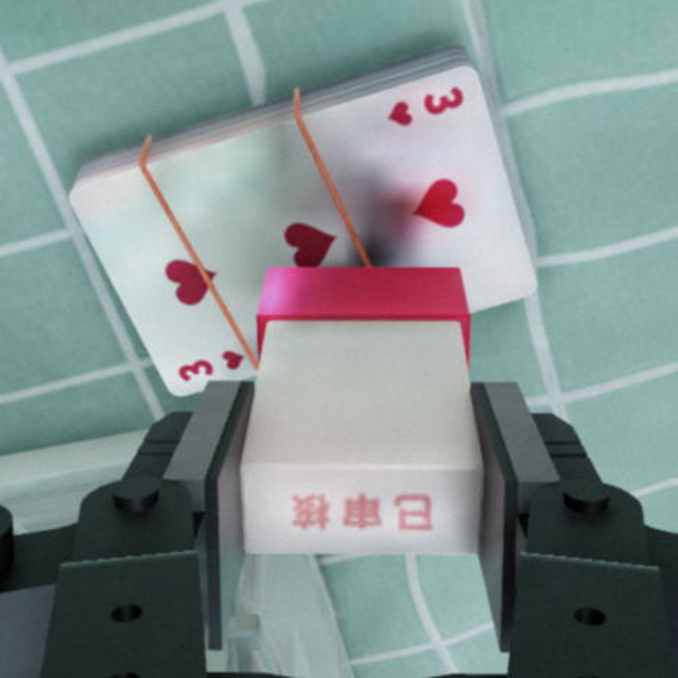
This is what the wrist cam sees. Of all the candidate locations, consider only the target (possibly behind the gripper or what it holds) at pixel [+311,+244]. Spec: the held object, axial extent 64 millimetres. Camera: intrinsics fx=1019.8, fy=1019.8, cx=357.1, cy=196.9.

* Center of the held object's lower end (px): [363, 307]
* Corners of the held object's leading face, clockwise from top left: [267, 265], [460, 266], [458, 347], [270, 346]
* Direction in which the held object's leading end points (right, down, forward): [0.01, -0.34, 0.94]
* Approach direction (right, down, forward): [-0.06, -0.47, 0.88]
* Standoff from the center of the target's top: 14.7 mm
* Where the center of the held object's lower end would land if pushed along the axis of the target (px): [359, 267]

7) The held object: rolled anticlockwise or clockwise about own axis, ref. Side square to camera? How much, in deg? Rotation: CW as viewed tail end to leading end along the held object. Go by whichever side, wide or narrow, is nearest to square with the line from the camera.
1 degree anticlockwise

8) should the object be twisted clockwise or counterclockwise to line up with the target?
counterclockwise

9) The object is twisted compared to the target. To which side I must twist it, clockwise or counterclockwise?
Counterclockwise

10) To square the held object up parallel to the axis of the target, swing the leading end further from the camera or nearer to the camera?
Nearer

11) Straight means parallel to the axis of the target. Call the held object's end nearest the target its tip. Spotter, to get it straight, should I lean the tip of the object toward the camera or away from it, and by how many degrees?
Toward the camera, 8°

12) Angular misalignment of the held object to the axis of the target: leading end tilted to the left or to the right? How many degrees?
3 degrees right

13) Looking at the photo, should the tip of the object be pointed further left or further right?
It should be pointed further left.

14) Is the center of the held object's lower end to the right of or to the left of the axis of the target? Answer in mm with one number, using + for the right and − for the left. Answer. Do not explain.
9.5

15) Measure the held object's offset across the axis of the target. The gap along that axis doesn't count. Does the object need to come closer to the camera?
Yes.

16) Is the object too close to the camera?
No.
